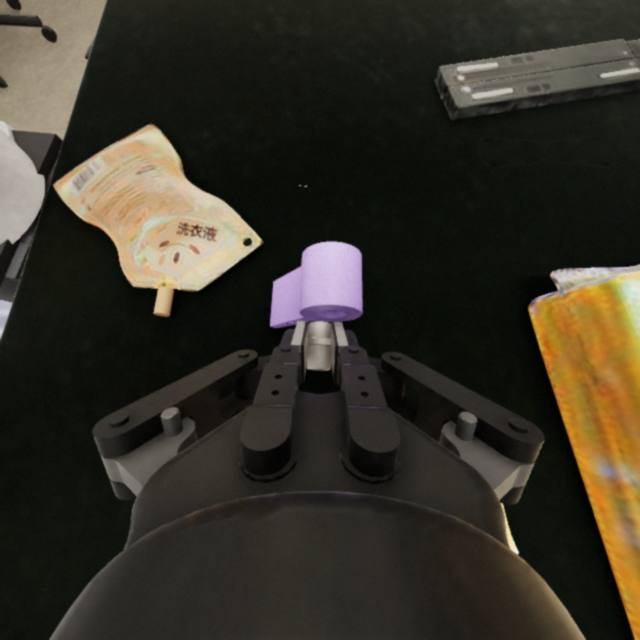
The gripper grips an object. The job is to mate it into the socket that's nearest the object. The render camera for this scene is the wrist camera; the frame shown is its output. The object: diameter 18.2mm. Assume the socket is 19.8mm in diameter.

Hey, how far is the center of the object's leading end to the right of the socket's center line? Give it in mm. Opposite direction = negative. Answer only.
-6.7

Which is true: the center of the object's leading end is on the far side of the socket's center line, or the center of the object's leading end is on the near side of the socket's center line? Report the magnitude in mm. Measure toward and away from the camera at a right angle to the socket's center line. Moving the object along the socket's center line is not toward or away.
Unclear from this view: probably between 5.0 mm to the near side and 6.0 mm to the far side. I'd look again from closer, or from another side.
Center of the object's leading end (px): (320, 323)
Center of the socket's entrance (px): (330, 314)
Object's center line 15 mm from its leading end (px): (319, 346)
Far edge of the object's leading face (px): (320, 326)
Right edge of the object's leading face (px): (331, 324)
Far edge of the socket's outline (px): (330, 318)
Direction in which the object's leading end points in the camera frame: [0.03, -0.96, 0.26]
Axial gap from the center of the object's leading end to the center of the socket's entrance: 6.2 mm
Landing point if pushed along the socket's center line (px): (320, 314)
